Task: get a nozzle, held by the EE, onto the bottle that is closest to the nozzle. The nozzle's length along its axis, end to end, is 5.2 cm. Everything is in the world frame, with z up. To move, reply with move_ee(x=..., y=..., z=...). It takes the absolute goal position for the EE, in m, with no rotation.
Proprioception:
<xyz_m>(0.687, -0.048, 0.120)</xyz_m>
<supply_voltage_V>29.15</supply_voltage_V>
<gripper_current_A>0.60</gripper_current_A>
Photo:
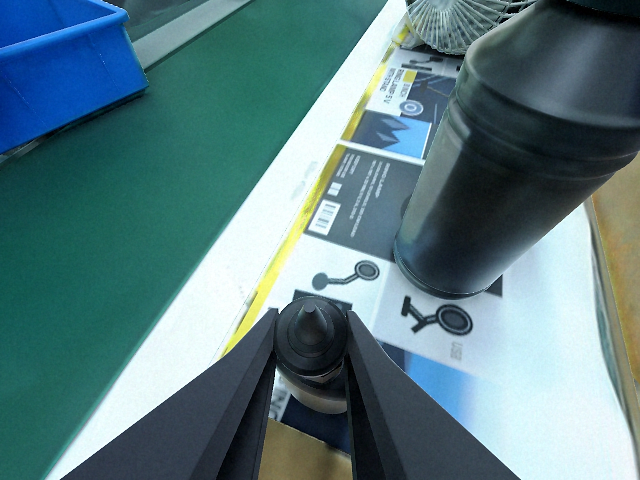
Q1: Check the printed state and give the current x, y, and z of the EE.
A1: (0.687, -0.048, 0.120)
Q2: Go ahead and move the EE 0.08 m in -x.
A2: move_ee(x=0.607, y=-0.048, z=0.120)
